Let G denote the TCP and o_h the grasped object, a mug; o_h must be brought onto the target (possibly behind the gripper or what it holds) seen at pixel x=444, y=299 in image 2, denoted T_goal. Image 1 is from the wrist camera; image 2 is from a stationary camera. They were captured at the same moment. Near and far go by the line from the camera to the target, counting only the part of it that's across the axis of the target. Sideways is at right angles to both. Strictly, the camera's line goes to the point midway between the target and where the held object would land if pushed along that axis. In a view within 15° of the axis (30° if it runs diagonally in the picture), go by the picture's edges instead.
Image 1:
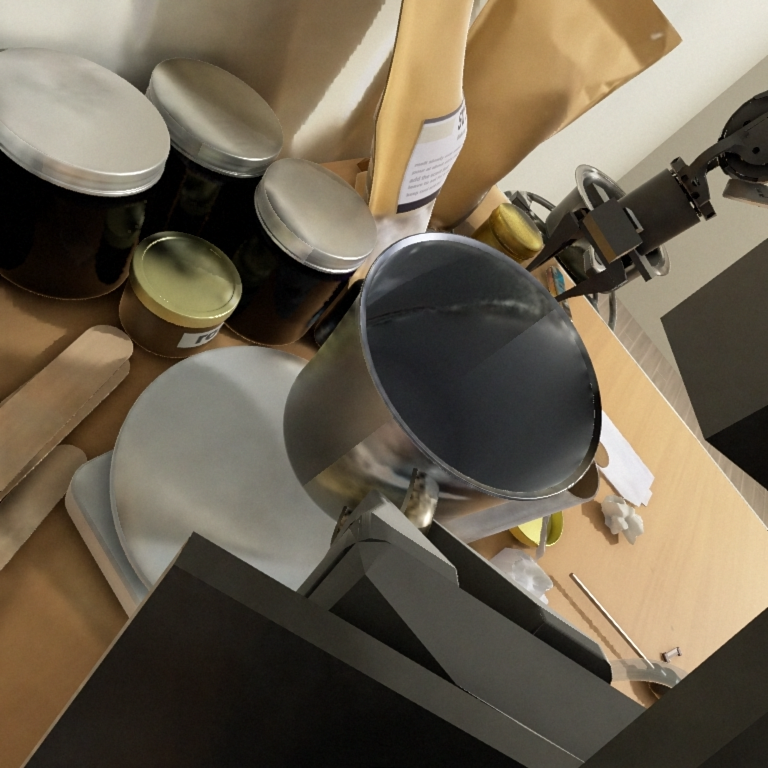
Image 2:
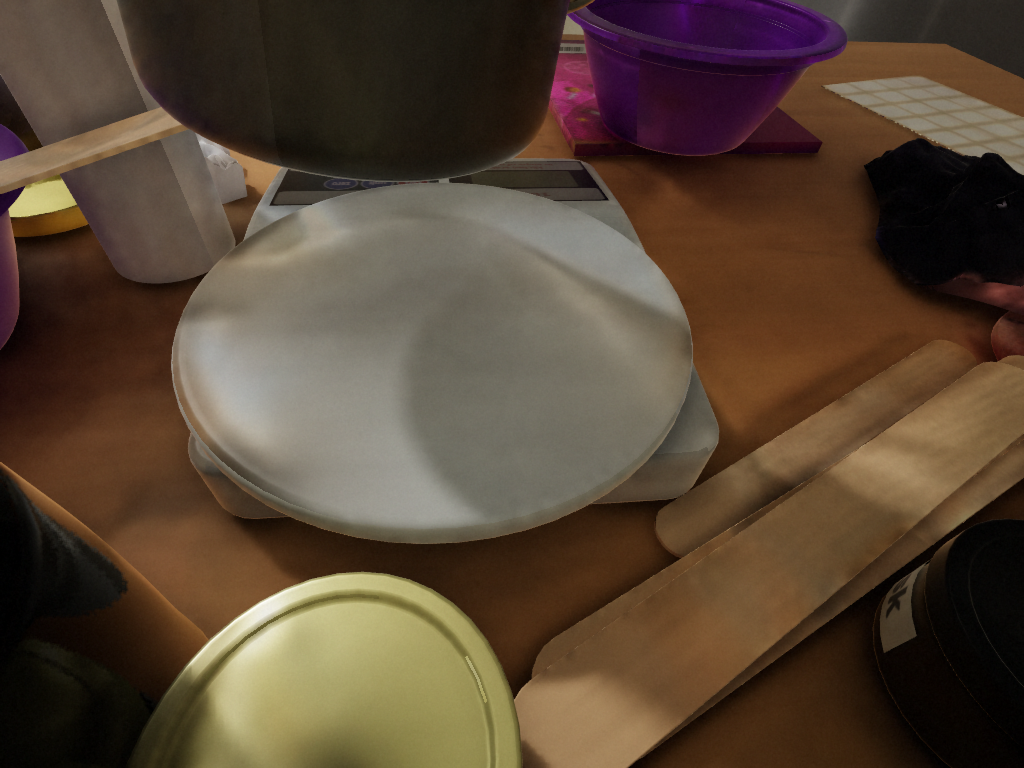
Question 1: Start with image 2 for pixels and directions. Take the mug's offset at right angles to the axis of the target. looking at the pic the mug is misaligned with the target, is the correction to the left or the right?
to the right
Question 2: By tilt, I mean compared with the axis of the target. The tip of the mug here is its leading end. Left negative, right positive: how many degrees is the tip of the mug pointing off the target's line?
-7°
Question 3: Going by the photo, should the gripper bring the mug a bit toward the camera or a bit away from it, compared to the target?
A bit toward the camera, 13.7 mm.
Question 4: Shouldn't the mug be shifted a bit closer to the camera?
Yes
